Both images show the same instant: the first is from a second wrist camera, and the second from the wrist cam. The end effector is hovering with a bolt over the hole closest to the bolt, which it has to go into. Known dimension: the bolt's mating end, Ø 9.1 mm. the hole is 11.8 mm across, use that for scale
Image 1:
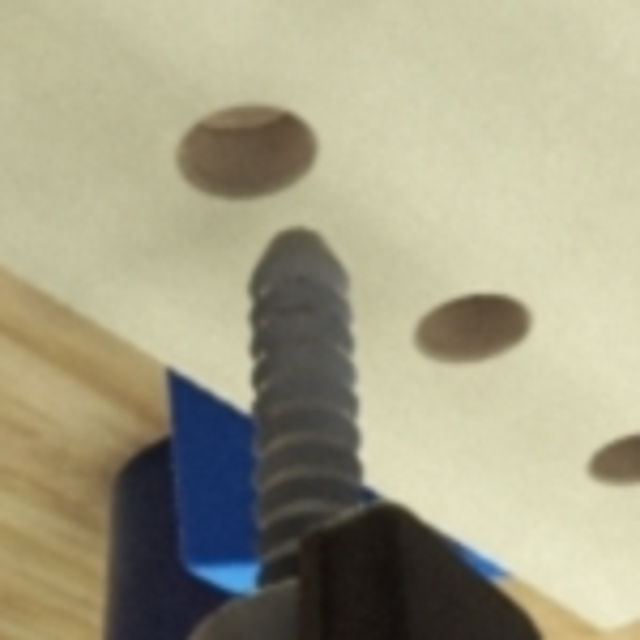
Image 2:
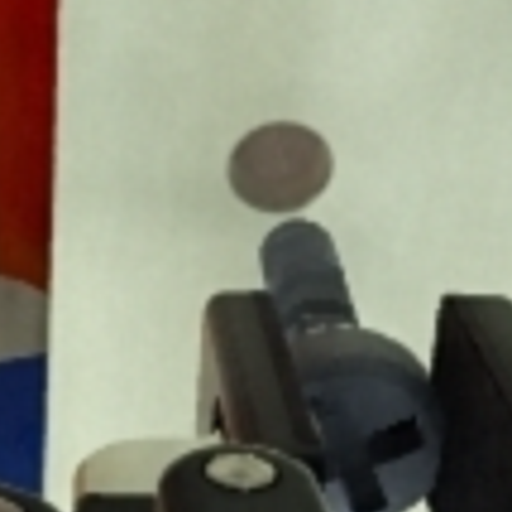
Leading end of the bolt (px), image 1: (297, 249)
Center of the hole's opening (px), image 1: (247, 154)
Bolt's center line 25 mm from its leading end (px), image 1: (308, 471)
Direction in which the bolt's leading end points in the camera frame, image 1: [-0.03, -0.77, 0.64]
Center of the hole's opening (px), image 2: (280, 168)
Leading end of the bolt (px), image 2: (293, 238)
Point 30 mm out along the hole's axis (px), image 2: (302, 304)
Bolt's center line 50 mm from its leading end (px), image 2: (348, 456)
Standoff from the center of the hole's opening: 9 mm
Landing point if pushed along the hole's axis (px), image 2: (287, 198)
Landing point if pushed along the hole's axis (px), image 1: (286, 169)
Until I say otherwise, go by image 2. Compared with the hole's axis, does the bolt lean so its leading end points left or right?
Left
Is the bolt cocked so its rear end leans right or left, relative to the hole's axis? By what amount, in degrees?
Right, 2 degrees
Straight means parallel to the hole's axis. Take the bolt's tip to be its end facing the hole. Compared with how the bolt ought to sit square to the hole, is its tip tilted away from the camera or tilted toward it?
Away from the camera
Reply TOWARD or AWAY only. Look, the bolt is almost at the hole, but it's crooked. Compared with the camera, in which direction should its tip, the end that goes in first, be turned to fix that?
TOWARD
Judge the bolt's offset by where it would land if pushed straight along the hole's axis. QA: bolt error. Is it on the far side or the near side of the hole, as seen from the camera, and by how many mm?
Far side, 4 mm
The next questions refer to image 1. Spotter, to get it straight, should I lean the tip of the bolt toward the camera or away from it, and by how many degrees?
Toward the camera, 7°
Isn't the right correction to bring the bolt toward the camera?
Yes
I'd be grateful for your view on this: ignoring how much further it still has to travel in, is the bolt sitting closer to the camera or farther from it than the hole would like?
farther
